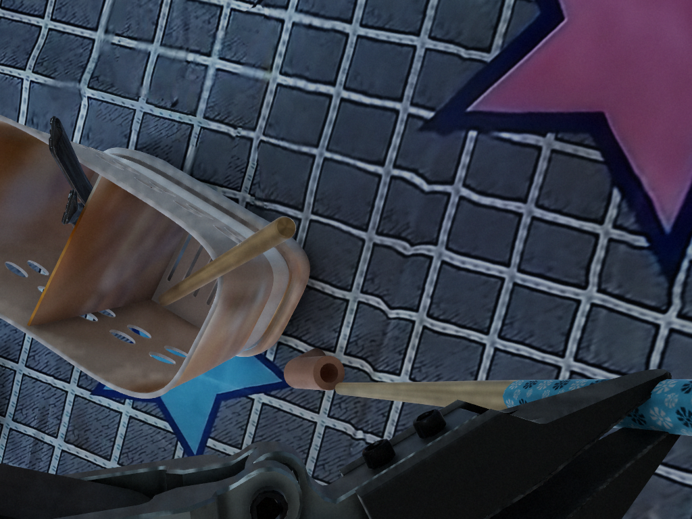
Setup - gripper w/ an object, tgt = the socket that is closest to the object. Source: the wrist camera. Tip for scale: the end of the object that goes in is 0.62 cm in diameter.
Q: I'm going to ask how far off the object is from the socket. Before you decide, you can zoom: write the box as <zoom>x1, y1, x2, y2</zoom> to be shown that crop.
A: <zoom>290, 340, 390, 440</zoom>
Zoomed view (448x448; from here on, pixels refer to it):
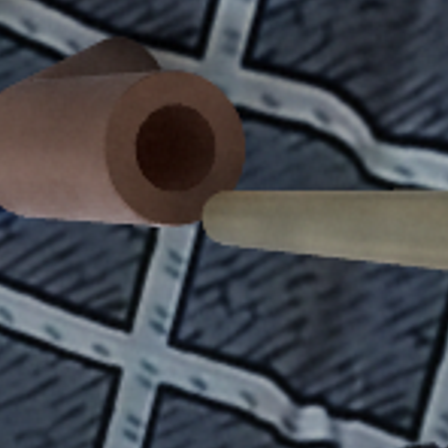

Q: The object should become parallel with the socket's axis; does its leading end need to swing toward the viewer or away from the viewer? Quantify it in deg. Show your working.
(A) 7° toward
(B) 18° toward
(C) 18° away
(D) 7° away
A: If it were straight, the object would be seen about 23° from end-on
It's seen about 16° from end-on
Its rear end leans 23 - 16 = 7° toward the viewer, so its leading end points away from the viewer
So: A

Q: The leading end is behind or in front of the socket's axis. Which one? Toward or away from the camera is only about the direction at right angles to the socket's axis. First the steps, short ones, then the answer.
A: Leading end at [224, 217], socket at [175, 148]
Gap along the axis ≈ 2.8 mm
Pushed straight in, it lands at [214, 217]
Its miss has a component of 41.1 px away from the viewer
Scale that way ≈ 8.38 px/mm
Offset = 41.1 / 8.38 = 4.9 mm
So: Behind

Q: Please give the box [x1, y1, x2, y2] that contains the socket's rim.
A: [135, 104, 215, 192]

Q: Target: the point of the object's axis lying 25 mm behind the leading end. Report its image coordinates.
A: [293, 221]

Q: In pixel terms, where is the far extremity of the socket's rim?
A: [216, 149]

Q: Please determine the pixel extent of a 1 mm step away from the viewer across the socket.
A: 8.4

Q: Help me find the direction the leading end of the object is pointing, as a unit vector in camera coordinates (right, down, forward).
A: [-0.29, 0.18, 0.94]

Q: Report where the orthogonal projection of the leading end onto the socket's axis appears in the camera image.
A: [185, 148]

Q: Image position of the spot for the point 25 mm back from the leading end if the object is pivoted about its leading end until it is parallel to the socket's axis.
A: [320, 223]
